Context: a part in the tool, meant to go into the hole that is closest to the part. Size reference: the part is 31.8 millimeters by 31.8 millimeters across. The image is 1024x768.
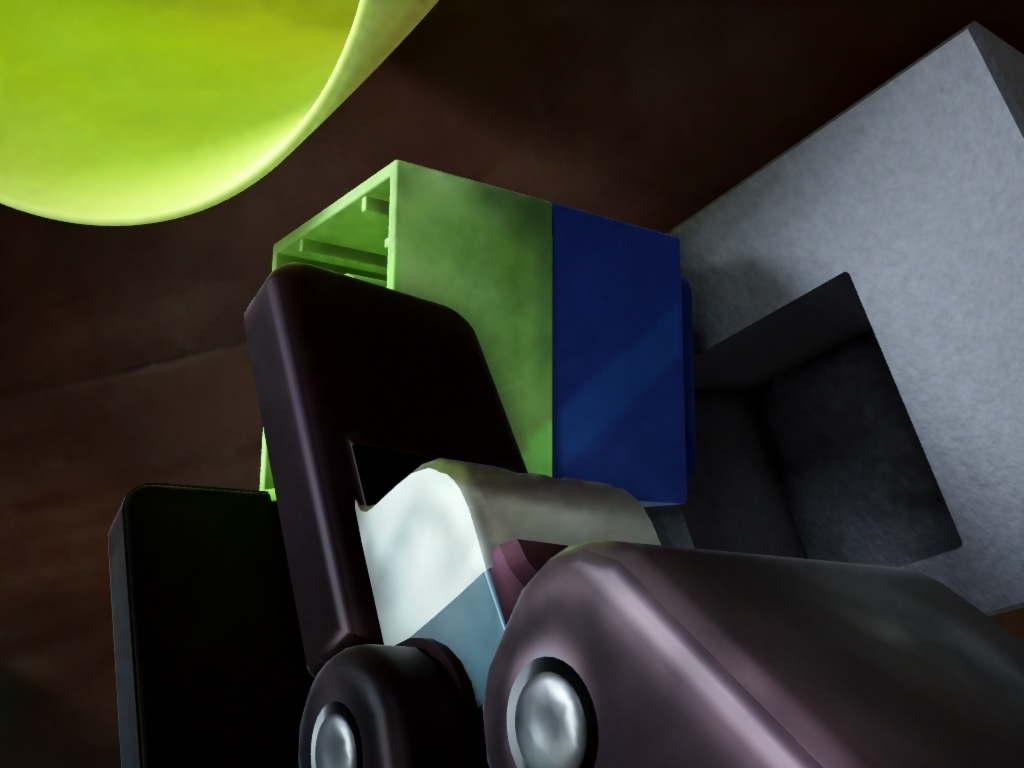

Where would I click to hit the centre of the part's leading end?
(622, 391)
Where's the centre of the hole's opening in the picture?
(780, 455)
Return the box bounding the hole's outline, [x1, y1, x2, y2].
[641, 269, 964, 625]
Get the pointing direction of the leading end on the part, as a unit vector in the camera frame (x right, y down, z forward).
[0.82, 0.12, 0.56]
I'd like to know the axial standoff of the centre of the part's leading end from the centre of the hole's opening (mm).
6
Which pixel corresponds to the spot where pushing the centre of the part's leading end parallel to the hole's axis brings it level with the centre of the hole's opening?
(650, 392)
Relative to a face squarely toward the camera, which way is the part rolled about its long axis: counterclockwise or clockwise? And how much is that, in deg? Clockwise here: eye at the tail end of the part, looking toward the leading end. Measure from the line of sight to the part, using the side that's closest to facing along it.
14° counterclockwise
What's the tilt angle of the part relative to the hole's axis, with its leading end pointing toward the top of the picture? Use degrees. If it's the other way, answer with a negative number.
-5
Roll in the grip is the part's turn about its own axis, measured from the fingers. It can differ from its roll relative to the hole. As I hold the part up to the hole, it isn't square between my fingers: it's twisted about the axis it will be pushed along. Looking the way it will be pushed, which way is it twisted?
Clockwise
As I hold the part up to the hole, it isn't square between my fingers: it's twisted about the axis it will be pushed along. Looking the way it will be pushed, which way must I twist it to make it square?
Counterclockwise
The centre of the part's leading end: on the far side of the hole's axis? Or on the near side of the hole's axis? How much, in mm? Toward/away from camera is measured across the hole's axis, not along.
20 mm to the far side
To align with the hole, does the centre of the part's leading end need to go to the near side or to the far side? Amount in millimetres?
20 mm to the near side
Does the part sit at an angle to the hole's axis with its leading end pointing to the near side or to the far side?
Near side
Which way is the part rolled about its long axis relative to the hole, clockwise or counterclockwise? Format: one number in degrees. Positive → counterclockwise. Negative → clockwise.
-16
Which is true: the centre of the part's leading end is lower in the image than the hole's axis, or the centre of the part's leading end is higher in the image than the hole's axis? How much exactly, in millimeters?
8 mm higher
